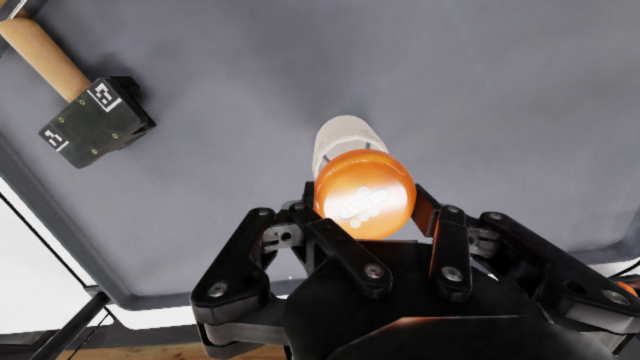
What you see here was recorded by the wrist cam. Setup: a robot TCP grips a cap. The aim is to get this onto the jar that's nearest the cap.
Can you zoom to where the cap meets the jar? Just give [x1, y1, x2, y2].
[270, 80, 430, 240]
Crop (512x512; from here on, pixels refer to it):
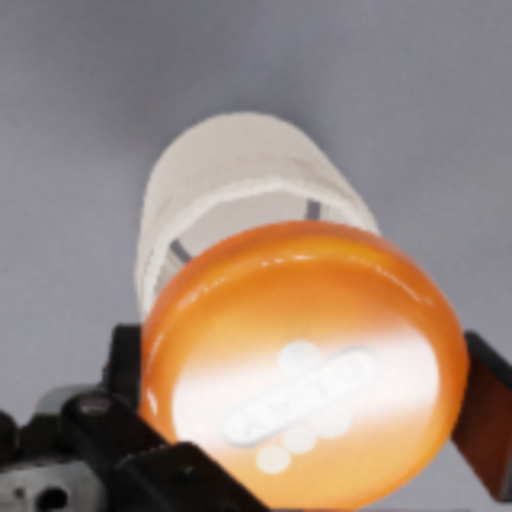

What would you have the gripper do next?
Move the cap 2 mm to the left and 5 mm toward the viewer. Then push it straight on.

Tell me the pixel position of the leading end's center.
(292, 367)

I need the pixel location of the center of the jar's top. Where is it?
(266, 303)

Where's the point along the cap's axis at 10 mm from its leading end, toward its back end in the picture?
(299, 390)

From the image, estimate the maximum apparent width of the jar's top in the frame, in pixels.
248

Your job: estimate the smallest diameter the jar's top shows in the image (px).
220

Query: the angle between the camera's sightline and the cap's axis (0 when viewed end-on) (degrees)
32

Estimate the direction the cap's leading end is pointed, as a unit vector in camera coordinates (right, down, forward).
[0.00, -0.45, 0.89]

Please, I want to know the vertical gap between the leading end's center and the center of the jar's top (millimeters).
27

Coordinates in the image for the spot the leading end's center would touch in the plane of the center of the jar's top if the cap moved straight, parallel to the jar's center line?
(276, 317)

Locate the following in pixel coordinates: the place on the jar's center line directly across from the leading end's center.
(280, 351)
